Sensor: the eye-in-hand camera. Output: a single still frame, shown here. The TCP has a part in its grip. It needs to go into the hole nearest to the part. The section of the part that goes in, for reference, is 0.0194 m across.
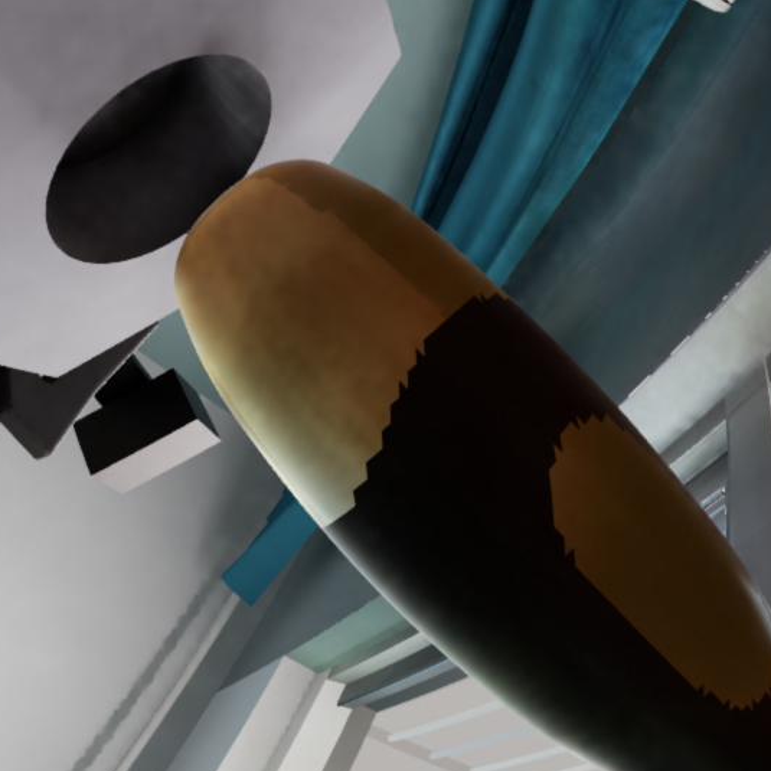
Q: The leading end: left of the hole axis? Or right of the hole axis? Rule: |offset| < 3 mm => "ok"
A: ok
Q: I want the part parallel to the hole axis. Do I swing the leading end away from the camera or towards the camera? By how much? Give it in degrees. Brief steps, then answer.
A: If it were straight, the part would be seen about 62° from end-on
It's seen about 68° from end-on
Its back end leans 68 - 62 = 6° away from the camera, so its leading end points towards the camera
Answer: 6 deg away
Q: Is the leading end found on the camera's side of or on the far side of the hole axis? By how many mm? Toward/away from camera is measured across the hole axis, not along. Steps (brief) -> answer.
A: Leading end at (232, 209), hole at (166, 167)
Gap along the axis ≈ 4.4 mm
Pushed straight in, it lands at (199, 172)
Its miss has a component of 25.9 px away from the camera
Scale that way ≈ 6.96 px/mm
Offset = 25.9 / 6.96 = 3.7 mm
Answer: 3.7 mm to the far side
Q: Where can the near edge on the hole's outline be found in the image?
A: (106, 102)
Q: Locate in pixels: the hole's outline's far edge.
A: (209, 214)
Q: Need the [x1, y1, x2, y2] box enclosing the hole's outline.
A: [45, 54, 271, 263]
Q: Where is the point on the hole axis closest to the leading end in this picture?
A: (199, 206)
